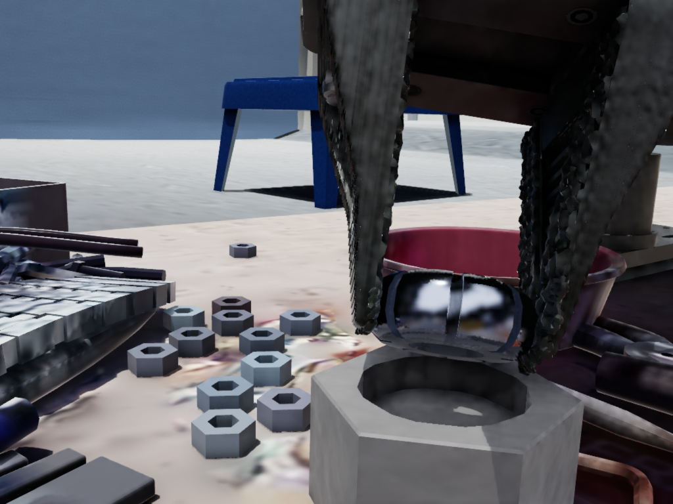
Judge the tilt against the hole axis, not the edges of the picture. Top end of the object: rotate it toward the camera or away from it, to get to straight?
Toward

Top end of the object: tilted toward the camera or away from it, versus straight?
Away

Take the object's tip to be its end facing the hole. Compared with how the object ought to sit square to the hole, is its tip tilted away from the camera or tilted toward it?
Toward it

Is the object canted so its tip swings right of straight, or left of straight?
Left
